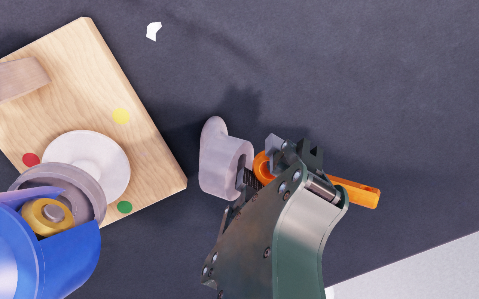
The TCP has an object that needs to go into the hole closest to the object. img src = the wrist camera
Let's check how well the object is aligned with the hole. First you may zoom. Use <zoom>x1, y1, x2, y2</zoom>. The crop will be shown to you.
<zoom>210, 50, 400, 240</zoom>
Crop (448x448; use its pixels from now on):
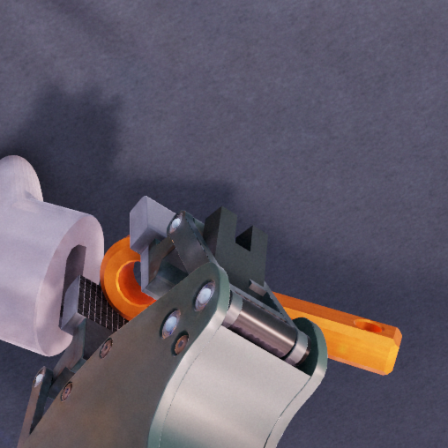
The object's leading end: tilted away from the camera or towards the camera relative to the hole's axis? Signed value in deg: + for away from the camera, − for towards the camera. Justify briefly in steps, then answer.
Leading end at (105, 265)
50 mm back along its center line: (274, 315)
If it were straight, that would be at (274, 316)
The difference has a component of 0.4 px towards the camera
At about 0.49 px/mm, that's 0.4 / 0.49 = 0.8 mm
Its tail end leans asin(0.8 / 50) = 1° that way, so its leading end points away from the camera
So: 1
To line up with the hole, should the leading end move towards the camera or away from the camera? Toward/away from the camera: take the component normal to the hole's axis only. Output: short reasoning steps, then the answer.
Leading end at (105, 265), hole at (72, 286)
Gap along the axis ≈ 9.8 mm
Pushed straight in, it lands at (75, 256)
Its miss has a component of 5.9 px towards the camera
Scale that way ≈ 1.25 px/mm
Offset = 5.9 / 1.25 = 4.7 mm
So: Away
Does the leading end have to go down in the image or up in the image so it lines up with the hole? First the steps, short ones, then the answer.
Leading end at (105, 265), hole at (72, 286)
Gap along the axis ≈ 9.8 mm
Pushed straight in, it lands at (75, 256)
Its miss has a component of 29.4 px up in the image
Scale that way ≈ 3.35 px/mm
Offset = 29.4 / 3.35 = 8.8 mm
So: Down
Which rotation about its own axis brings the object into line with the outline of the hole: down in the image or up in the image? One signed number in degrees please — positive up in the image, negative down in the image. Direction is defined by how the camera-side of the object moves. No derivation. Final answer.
-2
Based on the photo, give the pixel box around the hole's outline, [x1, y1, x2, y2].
[59, 241, 85, 330]
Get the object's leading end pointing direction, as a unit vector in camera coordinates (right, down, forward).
[-0.88, -0.25, 0.41]
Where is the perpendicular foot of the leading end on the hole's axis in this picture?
(101, 295)
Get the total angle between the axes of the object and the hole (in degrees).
1°
